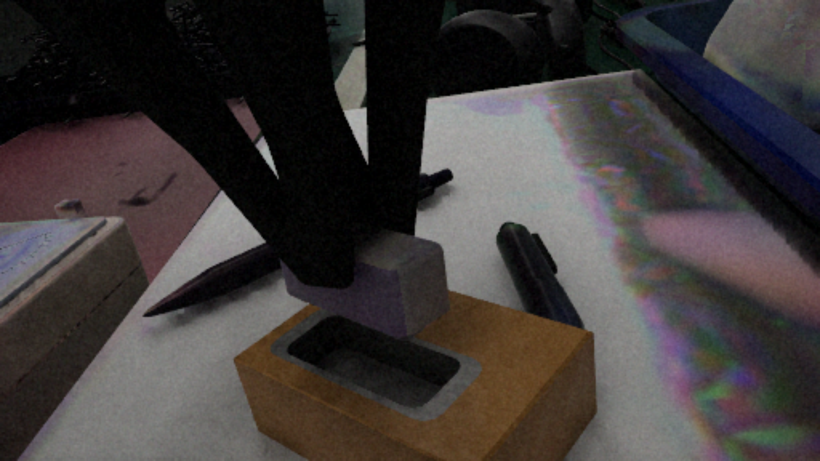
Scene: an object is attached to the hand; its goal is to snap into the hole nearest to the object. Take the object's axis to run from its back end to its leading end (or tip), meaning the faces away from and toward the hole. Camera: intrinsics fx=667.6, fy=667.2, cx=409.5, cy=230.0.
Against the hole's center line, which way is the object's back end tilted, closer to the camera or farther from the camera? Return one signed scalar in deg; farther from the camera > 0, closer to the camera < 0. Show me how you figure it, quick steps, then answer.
If it were straight, the object would be seen about 57° from end-on
It's seen about 63° from end-on
Its back end leans 63 - 57 = 6° farther from the camera, so its leading end points closer to the camera
Answer: 6
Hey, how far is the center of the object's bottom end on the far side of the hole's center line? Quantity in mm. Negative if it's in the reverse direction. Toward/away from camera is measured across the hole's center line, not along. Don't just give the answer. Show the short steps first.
Leading end at (365, 306), hole at (369, 356)
Gap along the axis ≈ 9.5 mm
Pushed straight in, it lands at (373, 343)
Its miss has a component of 11.8 px farther from the camera
Scale that way ≈ 2.81 px/mm
Offset = 11.8 / 2.81 = 4.2 mm
Answer: 4.2
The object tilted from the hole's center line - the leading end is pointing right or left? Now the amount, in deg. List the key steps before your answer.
Leading end at (365, 306)
10 mm back along its center line: (358, 263)
If it were straight, that would be at (356, 266)
The difference has a component of 2.5 px right
At about 4.95 px/mm, that's 2.5 / 4.95 = 0.5 mm
Its back end leans asin(0.5 / 10) = 3° that way, so its leading end points left
Answer: 3 degrees left
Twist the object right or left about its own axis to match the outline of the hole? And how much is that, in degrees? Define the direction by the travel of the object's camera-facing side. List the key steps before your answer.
Across its leading end, its midline runs from (340, 321) to (389, 293)
Matched to the hole, that would run from (341, 322) to (387, 292)
So it's rolled about 4° left
Answer: 4 degrees right
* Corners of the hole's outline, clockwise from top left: (280, 350), (331, 312), (466, 362), (417, 412)
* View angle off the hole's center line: 53 degrees
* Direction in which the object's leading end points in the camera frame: [0.13, 0.92, 0.36]
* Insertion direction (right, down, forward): [0.16, 0.88, 0.45]
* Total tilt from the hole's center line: 6 degrees
